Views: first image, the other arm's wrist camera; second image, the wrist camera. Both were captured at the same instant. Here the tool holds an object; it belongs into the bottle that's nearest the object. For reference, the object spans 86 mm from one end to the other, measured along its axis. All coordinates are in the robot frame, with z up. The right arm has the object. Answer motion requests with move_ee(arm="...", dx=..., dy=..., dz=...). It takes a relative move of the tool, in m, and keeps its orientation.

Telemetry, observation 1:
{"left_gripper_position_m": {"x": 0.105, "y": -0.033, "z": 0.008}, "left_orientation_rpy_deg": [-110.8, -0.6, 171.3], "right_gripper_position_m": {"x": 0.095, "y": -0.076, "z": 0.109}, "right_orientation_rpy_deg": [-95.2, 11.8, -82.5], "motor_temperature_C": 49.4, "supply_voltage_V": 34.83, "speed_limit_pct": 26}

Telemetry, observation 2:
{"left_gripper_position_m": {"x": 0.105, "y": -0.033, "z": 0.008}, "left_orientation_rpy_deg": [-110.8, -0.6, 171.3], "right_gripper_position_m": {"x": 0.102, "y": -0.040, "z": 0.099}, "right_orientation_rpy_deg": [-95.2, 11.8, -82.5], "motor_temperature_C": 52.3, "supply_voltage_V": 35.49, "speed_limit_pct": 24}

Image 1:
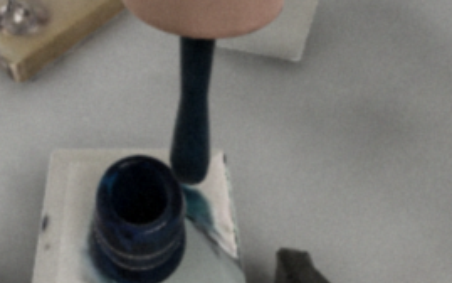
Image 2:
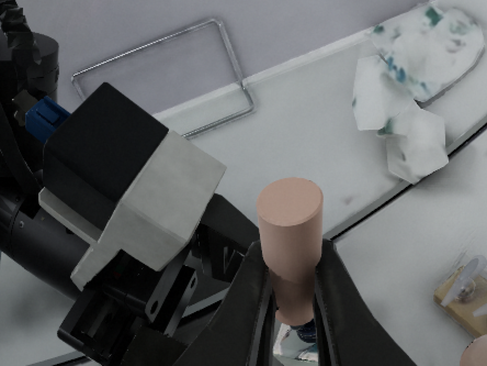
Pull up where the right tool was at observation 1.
{"x": 0.095, "y": -0.076, "z": 0.109}
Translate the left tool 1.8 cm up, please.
move_ee(arm="left", dx=0.000, dy=0.000, dz=0.018)
